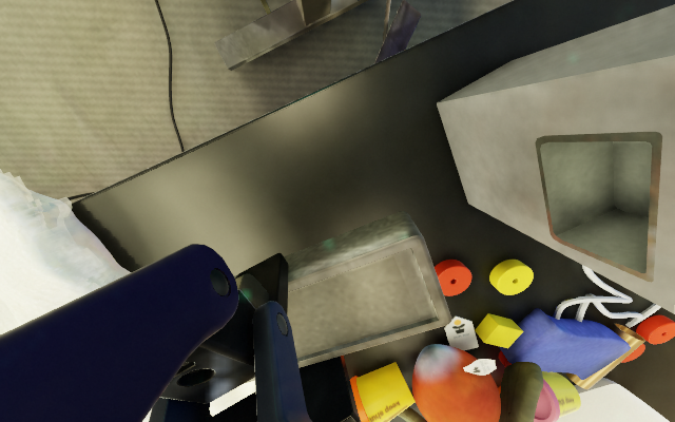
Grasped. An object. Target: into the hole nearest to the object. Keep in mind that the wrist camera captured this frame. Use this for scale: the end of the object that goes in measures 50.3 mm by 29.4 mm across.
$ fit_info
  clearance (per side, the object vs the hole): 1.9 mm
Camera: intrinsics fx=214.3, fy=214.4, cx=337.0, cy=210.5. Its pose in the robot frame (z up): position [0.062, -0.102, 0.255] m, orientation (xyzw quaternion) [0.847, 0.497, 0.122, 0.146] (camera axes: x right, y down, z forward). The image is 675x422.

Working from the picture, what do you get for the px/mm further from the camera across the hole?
2.2
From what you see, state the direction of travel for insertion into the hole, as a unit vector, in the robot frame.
[0.00, 1.00, 0.00]
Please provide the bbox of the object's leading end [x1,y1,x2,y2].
[407, 210, 452, 320]
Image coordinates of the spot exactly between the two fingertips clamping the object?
(292,307)
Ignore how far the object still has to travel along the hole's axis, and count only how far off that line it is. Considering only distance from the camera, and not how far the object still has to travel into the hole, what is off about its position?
It is too far from the camera
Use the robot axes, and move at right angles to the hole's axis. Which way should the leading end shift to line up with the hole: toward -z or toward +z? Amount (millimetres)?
+z, 4.3 mm
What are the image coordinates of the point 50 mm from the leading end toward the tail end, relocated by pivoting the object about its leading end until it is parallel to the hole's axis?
(329,309)
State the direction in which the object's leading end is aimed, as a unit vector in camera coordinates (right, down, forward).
[0.91, -0.36, -0.22]
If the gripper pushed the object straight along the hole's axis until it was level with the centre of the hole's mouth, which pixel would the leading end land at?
(575,194)
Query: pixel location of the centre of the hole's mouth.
(588,203)
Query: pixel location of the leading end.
(428,262)
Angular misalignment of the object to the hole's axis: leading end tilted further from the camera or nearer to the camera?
Nearer
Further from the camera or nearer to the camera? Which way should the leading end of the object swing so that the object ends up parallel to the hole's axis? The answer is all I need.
Further
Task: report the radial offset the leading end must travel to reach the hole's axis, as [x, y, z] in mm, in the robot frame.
[2.5, 0.0, 4.3]
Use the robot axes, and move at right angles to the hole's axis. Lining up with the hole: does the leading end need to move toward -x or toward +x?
+x
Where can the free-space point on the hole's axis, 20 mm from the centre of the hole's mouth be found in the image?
(536,226)
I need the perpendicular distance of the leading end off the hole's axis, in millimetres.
5.0 mm
